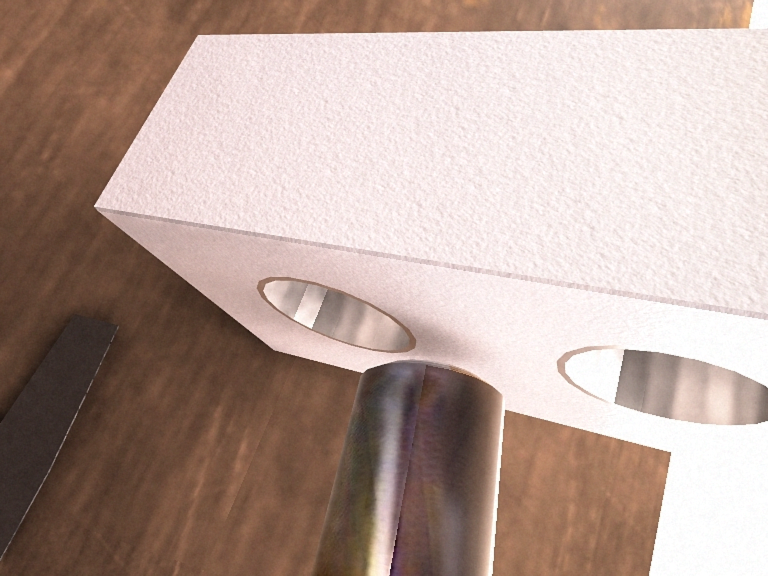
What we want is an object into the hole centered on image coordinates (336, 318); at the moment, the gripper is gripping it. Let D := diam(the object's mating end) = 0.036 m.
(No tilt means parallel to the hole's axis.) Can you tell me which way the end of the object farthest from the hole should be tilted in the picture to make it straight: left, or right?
Left
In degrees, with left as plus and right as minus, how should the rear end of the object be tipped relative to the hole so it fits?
+7°
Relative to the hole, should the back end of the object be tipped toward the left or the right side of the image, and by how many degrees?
Toward the left side, 7 degrees
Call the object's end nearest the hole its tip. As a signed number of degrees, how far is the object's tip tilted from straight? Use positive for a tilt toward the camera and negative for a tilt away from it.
-7°
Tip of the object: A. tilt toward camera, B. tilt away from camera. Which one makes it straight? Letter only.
A
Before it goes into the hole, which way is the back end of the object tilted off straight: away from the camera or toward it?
The back end is tilted 7° toward the camera.
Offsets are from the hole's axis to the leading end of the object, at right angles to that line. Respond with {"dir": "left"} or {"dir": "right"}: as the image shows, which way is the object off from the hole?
{"dir": "right"}
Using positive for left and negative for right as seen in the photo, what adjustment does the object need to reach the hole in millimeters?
+29 mm
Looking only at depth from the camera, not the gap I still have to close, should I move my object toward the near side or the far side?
Toward the far side.
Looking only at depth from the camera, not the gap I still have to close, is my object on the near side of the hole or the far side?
It's on the near side.
